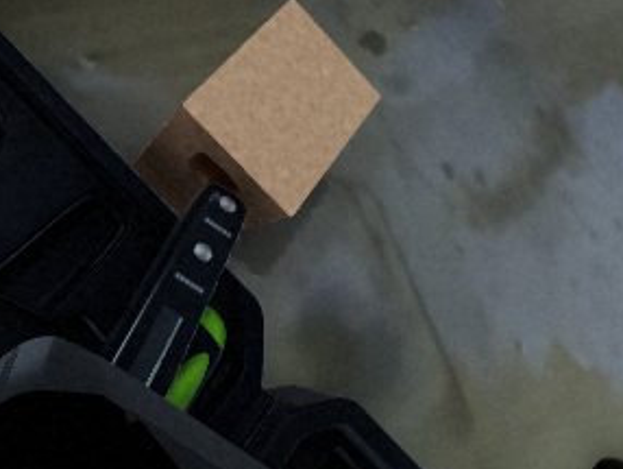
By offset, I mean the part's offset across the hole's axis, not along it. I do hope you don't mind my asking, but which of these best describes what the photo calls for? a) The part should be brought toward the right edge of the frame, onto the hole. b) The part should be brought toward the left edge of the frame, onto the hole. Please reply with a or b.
b
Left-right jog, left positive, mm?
5 mm
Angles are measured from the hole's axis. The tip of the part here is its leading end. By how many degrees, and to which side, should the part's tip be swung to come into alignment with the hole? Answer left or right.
11.6 degrees, right
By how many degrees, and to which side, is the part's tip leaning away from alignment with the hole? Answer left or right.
11.6 degrees, left
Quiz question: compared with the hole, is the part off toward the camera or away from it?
Toward it
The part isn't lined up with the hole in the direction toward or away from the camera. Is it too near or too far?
Too near
